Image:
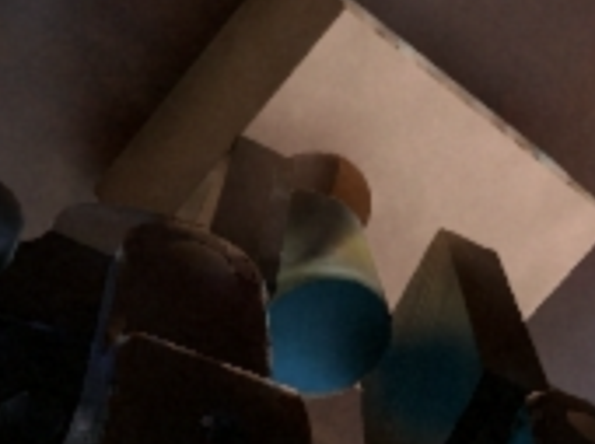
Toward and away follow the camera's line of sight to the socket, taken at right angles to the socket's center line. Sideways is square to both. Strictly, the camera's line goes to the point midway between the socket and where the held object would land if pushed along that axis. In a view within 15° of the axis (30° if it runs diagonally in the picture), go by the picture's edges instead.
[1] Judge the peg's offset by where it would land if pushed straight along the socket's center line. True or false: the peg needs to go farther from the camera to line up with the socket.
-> False

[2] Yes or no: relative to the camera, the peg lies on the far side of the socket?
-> Yes

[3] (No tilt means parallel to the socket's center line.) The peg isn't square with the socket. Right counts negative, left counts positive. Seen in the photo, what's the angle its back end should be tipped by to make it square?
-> -11°

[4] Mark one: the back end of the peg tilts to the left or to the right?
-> left

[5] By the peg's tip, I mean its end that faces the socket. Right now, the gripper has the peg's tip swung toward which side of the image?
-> Right

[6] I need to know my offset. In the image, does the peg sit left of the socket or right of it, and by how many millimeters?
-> Left of it, 3.1 mm

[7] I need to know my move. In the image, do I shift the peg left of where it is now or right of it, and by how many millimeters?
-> Right of it, 3.1 mm

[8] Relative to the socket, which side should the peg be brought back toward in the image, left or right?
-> Right
